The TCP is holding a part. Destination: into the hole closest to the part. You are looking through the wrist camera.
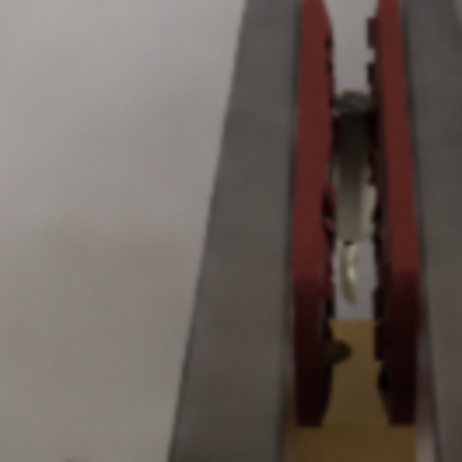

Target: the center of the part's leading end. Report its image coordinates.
x=346, y=297
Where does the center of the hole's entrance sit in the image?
x=328, y=352
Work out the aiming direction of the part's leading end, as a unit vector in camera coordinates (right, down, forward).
[-0.01, 0.86, 0.51]
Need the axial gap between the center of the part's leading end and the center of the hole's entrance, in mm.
5.4
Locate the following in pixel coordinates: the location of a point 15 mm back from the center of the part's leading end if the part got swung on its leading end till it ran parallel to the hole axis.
x=339, y=169
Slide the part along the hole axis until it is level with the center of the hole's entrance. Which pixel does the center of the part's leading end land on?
x=349, y=341
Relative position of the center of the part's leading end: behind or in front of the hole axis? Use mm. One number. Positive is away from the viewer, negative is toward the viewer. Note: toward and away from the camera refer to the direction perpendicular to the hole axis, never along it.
2.1
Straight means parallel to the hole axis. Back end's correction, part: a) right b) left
b
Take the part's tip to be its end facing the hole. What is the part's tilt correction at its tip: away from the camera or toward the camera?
The tip needs 14° toward the camera.
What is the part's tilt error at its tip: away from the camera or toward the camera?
The tip is off by 14° away from the camera.
